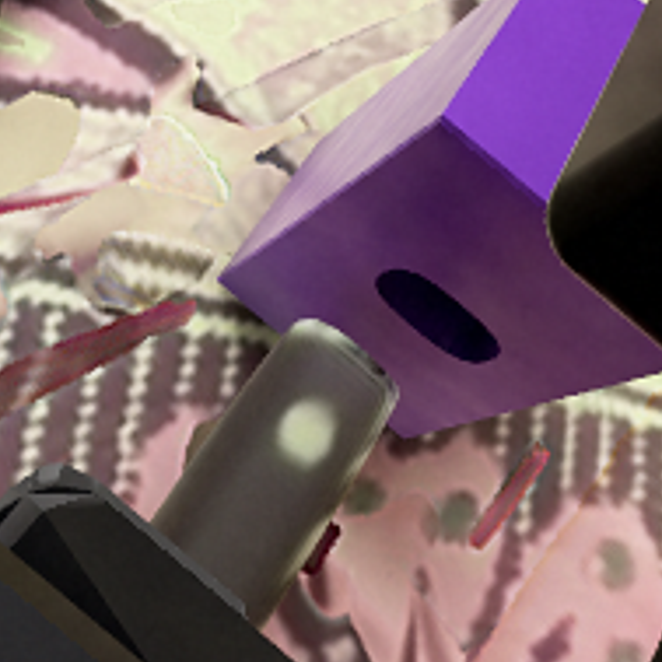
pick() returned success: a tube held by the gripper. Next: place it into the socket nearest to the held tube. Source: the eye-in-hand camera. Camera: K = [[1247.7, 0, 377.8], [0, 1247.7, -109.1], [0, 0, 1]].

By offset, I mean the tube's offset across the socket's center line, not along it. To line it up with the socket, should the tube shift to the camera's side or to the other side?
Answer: the camera's side

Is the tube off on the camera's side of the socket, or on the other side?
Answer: the other side

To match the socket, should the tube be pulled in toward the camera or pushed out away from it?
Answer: Pulled in

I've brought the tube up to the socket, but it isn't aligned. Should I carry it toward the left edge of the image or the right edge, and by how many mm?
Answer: The right edge, 8 mm

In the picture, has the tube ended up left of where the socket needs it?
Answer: Yes

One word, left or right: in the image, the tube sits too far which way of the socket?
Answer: left
